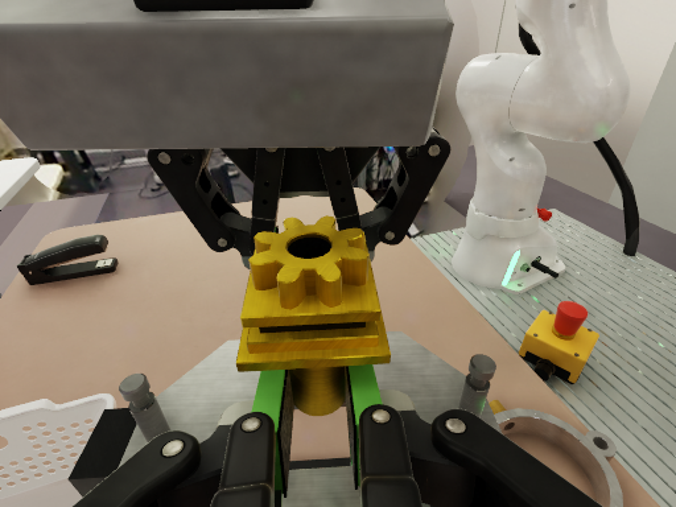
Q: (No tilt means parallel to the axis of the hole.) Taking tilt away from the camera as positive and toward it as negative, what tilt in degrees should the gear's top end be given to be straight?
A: +3°

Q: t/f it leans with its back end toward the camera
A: true

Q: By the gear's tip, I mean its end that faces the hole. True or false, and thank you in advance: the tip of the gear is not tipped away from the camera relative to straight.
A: False

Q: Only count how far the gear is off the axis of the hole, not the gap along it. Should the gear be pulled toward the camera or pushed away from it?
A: pushed

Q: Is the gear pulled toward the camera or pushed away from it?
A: pulled

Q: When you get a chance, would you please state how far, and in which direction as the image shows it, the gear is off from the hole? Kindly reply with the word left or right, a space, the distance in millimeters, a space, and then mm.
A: right 2.7 mm

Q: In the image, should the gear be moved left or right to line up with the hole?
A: Left
